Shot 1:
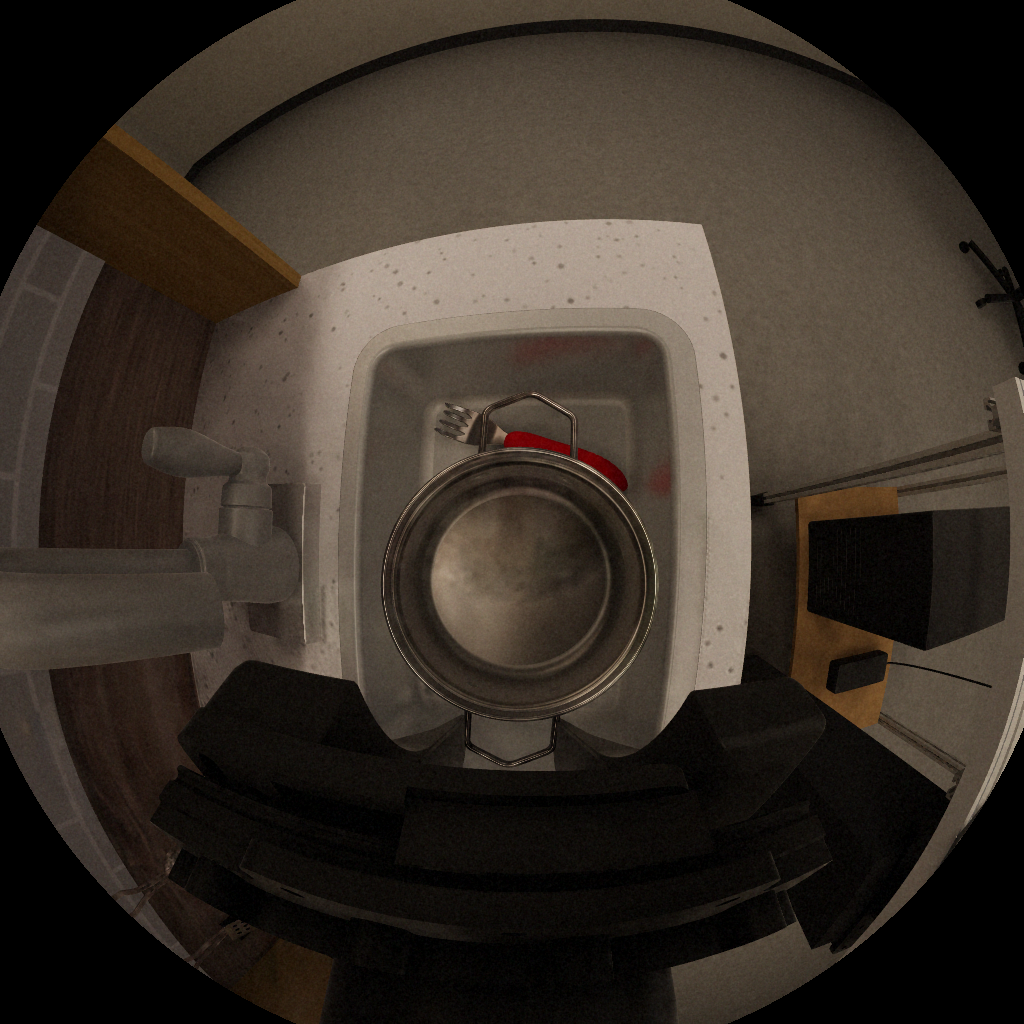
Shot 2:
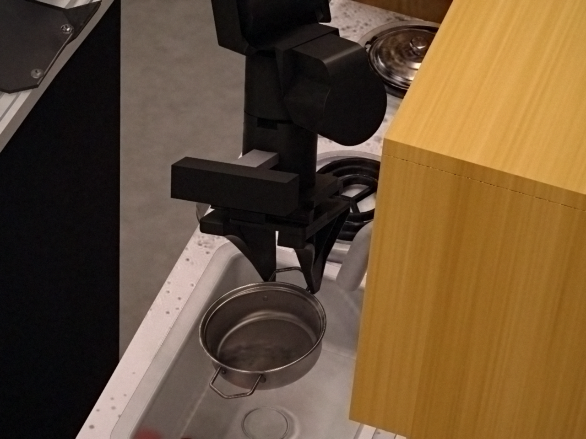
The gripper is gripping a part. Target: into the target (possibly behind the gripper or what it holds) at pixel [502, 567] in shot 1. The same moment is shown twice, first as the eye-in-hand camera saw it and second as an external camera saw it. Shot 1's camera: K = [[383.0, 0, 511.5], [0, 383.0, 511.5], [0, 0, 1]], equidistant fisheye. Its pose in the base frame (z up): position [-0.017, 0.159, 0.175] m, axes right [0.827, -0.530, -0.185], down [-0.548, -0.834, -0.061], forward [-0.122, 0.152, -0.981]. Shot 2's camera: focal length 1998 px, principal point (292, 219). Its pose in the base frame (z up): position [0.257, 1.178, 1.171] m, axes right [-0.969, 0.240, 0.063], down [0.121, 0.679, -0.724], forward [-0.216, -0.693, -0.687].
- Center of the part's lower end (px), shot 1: (519, 581)
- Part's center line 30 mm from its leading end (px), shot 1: (520, 589)
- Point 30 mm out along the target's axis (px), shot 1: (485, 573)
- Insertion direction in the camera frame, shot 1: [0.18, 0.06, 0.98]
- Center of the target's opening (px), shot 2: (276, 372)
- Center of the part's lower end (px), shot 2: (267, 352)
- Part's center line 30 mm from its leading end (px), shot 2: (262, 326)
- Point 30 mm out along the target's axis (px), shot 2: (278, 346)
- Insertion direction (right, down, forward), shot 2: [-0.06, 0.72, 0.69]
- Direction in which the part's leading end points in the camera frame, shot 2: [0.12, 0.74, 0.66]
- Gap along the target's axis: 0.0132 m
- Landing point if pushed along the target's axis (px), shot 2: (266, 364)
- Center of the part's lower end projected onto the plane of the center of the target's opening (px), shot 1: (524, 578)

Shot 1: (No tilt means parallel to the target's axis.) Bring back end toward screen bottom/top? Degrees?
Toward screen bottom, 2°

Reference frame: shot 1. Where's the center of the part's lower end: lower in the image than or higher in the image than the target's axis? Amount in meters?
Lower, 0.0049 m

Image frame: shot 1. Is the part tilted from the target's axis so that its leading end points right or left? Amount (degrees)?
Left, 10°

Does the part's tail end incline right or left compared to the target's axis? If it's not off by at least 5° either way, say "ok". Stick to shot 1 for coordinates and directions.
Right

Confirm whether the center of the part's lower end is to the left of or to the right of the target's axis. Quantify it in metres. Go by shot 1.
Right, 0.0103 m

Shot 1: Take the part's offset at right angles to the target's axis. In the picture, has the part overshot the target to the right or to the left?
It has overshot to the right.
